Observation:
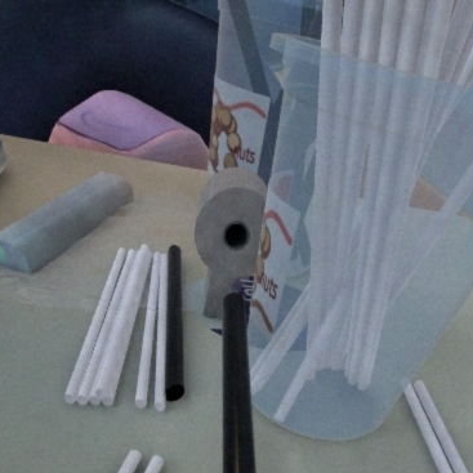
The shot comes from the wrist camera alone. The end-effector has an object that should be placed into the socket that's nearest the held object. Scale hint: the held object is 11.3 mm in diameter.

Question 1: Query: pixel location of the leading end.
(233, 303)
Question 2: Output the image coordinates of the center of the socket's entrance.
(236, 236)
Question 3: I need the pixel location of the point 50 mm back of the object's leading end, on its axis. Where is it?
(235, 362)
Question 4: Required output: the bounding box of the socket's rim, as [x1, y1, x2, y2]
[225, 223, 247, 247]
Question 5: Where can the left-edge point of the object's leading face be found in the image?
(222, 304)
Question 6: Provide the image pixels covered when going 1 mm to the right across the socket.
1.6
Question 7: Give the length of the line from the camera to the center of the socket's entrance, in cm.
32.8 cm
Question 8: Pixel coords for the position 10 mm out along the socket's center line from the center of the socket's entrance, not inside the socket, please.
(236, 241)
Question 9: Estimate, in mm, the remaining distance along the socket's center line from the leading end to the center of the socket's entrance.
93.3 mm
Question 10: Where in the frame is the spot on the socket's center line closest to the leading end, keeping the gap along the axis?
(240, 303)
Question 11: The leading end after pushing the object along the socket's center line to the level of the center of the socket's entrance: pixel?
(230, 236)
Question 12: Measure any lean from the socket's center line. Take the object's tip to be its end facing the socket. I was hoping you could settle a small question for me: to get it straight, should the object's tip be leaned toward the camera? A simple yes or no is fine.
No
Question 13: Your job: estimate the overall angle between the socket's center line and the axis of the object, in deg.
2°
